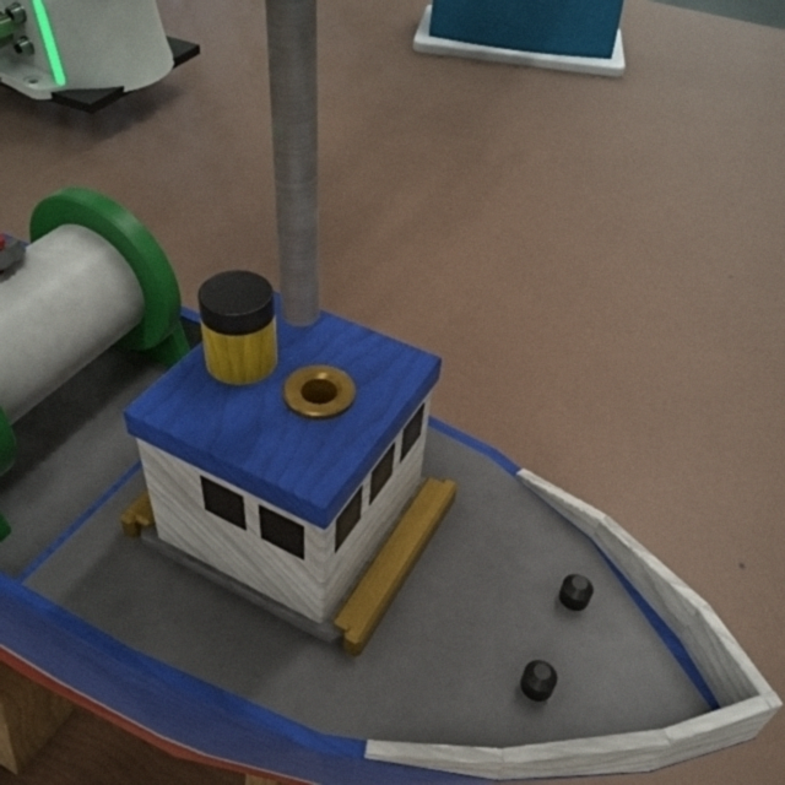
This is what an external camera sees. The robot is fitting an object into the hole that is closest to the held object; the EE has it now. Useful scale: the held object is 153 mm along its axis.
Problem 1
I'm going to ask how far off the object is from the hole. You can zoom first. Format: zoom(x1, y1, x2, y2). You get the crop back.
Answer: zoom(130, 160, 420, 450)
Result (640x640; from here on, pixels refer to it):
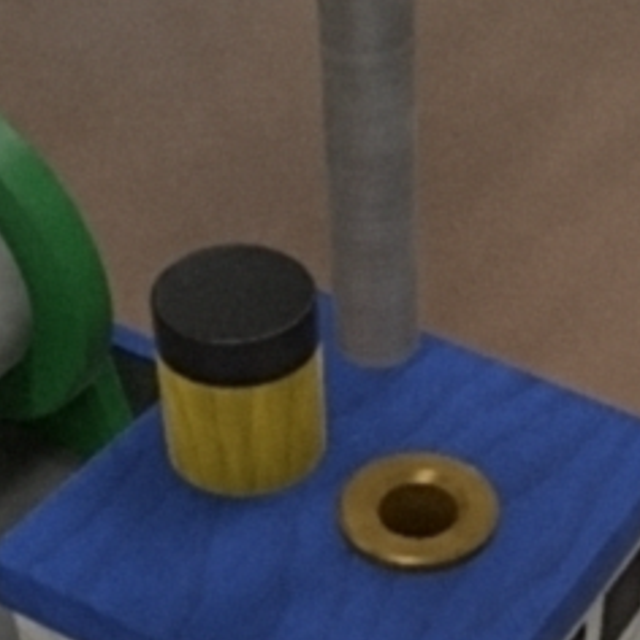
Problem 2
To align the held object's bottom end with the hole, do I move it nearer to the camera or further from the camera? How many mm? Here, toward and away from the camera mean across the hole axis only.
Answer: further, 2.7 mm
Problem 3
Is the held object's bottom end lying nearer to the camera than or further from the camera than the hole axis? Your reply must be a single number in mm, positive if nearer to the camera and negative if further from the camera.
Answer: 2.7
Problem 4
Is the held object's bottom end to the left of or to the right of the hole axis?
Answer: left
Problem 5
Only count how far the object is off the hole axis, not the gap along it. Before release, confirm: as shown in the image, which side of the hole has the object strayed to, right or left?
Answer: Left
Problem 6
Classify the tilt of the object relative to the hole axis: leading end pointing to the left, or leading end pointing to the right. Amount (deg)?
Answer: right, 0.6°
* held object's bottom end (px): (377, 355)
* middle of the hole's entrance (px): (418, 503)
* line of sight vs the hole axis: 46.2°
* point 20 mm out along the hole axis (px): (418, 356)
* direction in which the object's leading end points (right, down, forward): [-0.05, 0.72, 0.69]
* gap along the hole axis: 22.2 mm
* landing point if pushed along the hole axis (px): (380, 521)
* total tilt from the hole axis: 0.7°
